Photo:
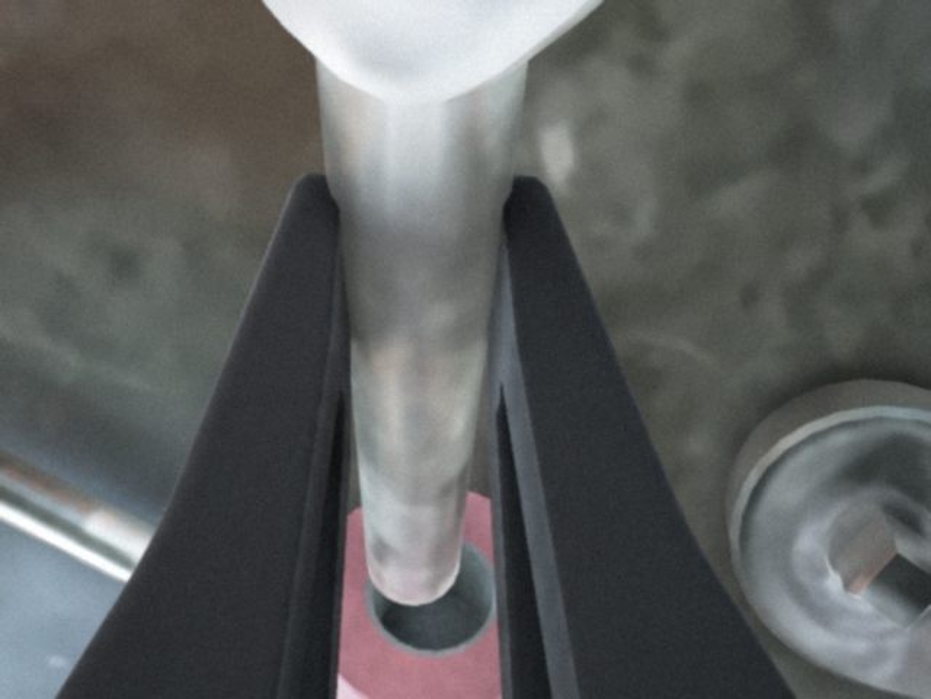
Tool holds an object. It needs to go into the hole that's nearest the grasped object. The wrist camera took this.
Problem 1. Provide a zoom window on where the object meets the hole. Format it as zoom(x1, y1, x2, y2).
zoom(180, 279, 600, 699)
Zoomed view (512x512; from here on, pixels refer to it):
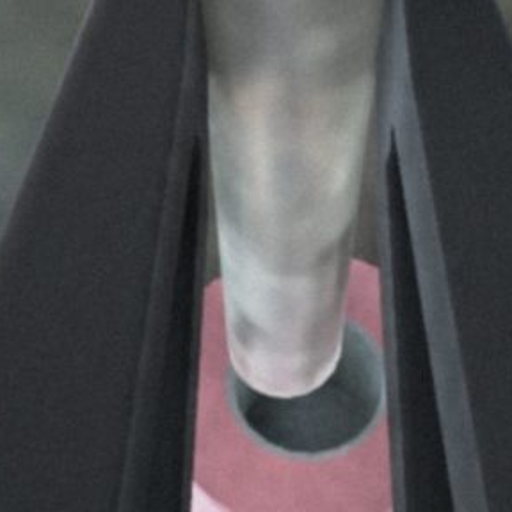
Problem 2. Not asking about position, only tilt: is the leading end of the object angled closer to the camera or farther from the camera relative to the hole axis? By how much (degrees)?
Farther, 7°
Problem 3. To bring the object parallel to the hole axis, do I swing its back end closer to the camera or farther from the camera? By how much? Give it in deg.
Farther, 7°
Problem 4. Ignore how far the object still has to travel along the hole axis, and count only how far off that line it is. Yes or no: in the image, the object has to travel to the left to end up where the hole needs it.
No
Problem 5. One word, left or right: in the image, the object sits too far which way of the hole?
left
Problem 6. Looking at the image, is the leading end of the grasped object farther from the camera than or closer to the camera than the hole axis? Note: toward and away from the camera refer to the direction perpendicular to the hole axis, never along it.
Closer
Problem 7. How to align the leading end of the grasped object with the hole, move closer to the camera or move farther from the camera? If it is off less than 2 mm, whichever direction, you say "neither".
Farther
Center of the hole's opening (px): [308, 381]
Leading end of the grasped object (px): [284, 347]
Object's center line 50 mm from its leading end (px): [289, 129]
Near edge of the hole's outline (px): [306, 453]
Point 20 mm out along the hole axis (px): [313, 301]
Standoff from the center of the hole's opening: 14.4 mm
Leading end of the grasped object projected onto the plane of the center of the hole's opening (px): [283, 401]
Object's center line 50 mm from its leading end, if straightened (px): [291, 69]
